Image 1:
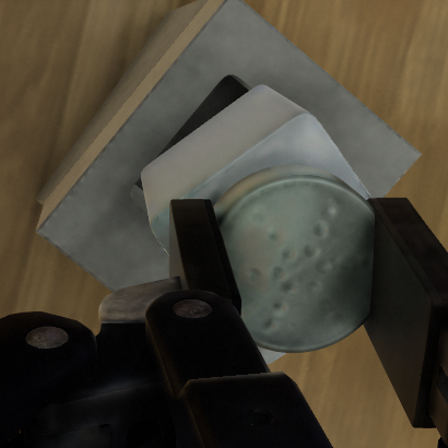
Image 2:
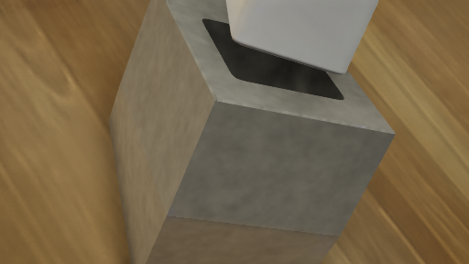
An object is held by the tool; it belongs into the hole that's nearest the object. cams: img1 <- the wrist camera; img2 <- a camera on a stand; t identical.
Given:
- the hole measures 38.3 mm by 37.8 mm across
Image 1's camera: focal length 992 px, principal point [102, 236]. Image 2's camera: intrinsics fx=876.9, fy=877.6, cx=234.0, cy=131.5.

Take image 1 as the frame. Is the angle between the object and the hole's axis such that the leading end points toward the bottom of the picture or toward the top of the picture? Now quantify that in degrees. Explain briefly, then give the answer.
Leading end at [243, 188]
50 mm back along its center line: [282, 243]
If it were straight, that would be at [281, 237]
The difference has a component of 6.6 px toward the bottom of the picture
At about 5.44 px/mm, that's 6.6 / 5.44 = 1.2 mm
Its back end leans asin(1.2 / 50) = 1° that way, so its leading end points toward the top of the picture
So: 1 deg up
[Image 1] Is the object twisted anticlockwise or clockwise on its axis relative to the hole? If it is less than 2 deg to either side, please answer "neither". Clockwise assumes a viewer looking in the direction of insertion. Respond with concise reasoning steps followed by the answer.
Across its leading end, its midline runs from [181, 233] to [308, 142]
Matched to the hole, that would run from [193, 246] to [295, 128]
So it's rolled about 14° clockwise
So: clockwise
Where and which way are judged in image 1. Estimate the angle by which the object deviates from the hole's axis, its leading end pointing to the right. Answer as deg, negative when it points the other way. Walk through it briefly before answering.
Leading end at [243, 188]
50 mm back along its center line: [282, 243]
If it were straight, that would be at [281, 237]
The difference has a component of 0.7 px to the right
At about 5.59 px/mm, that's 0.7 / 5.59 = 0.1 mm
Its back end leans asin(0.1 / 50) = 0° that way
So: 0
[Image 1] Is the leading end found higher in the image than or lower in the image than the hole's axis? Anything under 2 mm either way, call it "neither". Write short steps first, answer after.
Leading end at [243, 188], hole at [238, 184]
Gap along the axis ≈ 7.6 mm
Pushed straight in, it lands at [239, 182]
Its miss has a component of 1.1 px toward the top of the picture
Scale that way ≈ 4.19 px/mm
Offset = 1.1 / 4.19 = 0.3 mm
So: neither
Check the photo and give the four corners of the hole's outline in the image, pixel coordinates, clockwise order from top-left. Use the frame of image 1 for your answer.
[229, 69], [353, 173], [247, 293], [125, 194]
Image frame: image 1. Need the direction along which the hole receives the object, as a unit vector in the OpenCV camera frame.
[0.00, -0.22, 0.98]
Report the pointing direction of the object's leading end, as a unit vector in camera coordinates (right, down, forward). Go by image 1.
[0.00, -0.24, 0.97]
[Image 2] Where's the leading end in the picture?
[281, 37]
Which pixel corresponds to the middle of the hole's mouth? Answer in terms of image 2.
[271, 58]
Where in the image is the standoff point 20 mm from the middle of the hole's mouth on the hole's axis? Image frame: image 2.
[297, 0]
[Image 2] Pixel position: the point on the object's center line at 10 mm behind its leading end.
[294, 8]
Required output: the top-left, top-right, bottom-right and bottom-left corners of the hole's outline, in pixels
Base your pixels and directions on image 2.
[199, 16], [303, 40], [347, 101], [233, 79]
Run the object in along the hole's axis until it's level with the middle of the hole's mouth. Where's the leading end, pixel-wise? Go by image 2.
[272, 58]
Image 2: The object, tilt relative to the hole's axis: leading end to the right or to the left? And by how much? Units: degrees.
1 deg right
